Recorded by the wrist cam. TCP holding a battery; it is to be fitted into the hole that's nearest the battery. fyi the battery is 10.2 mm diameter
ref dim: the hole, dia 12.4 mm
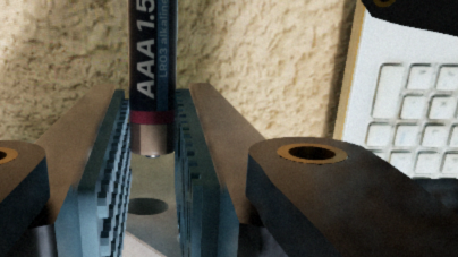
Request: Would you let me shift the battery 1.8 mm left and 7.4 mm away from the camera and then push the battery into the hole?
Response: Not yet. Swing the battery's tail end 4° towards the camera, pivoting on its leading end. Then make that move, and push it straight in.
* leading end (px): [152, 156]
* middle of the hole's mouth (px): [144, 206]
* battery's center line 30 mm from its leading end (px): [152, 11]
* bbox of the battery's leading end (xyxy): [130, 152, 174, 161]
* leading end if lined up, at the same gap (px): [144, 148]
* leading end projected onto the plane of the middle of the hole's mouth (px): [151, 217]
